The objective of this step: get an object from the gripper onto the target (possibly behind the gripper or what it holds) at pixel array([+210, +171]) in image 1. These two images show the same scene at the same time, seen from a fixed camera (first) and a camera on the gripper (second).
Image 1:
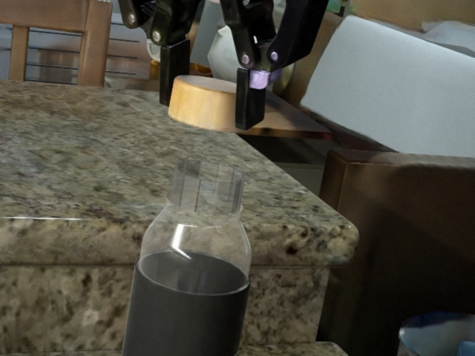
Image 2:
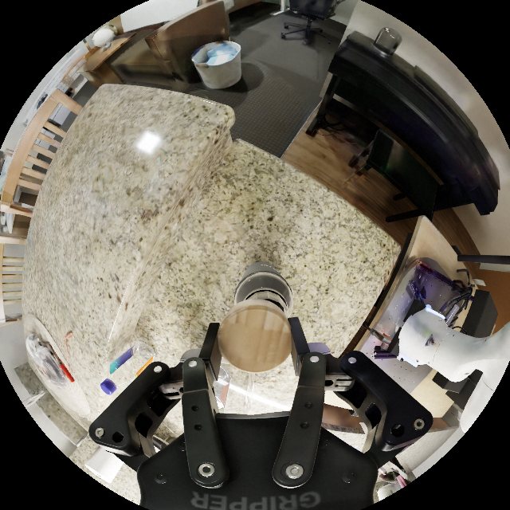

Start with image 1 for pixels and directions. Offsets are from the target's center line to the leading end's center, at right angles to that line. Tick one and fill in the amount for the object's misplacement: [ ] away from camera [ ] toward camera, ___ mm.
Away from camera, 7 mm
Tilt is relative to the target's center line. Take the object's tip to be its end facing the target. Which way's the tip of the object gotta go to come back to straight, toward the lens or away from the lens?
Away
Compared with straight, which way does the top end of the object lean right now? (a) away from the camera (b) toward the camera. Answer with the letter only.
a
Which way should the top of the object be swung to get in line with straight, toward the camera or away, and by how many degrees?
Toward the camera, 3°
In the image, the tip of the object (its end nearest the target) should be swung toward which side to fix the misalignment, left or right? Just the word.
right
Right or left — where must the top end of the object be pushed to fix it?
It must be pushed to the left.
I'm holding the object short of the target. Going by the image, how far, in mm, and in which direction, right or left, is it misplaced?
5 mm, left
